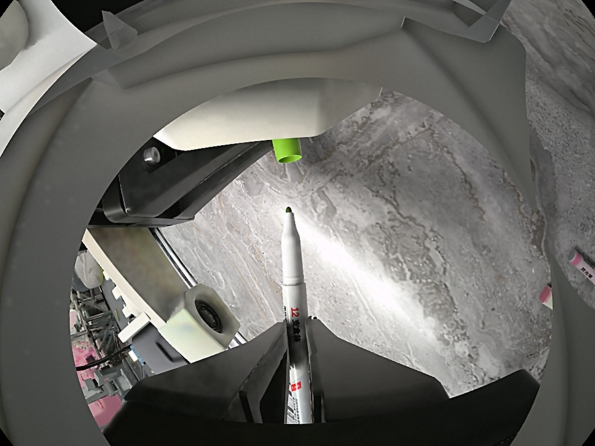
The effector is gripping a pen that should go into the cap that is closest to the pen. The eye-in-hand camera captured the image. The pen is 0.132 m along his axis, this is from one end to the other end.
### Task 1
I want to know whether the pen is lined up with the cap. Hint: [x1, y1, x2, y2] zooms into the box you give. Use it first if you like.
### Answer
[200, 100, 380, 280]
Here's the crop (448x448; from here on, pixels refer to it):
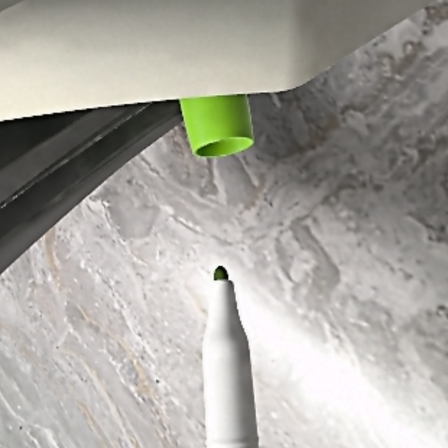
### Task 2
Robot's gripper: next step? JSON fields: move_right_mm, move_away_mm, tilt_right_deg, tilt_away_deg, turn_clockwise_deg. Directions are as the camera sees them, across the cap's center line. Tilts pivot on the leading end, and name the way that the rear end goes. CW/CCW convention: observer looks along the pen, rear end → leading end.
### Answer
{"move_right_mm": 4.6, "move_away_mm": 0.3, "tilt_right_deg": 7, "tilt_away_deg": 4, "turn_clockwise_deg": 0}
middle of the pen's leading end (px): [220, 265]
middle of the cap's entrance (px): [223, 147]
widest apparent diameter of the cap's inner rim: 55 px
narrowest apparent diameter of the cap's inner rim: 15 px
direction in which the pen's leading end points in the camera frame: [-0.07, -0.99, 0.10]
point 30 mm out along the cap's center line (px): [258, 316]
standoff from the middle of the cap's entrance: 20.2 mm
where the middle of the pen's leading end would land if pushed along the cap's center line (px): [197, 152]
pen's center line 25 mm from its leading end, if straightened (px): [249, 409]
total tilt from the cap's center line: 9°
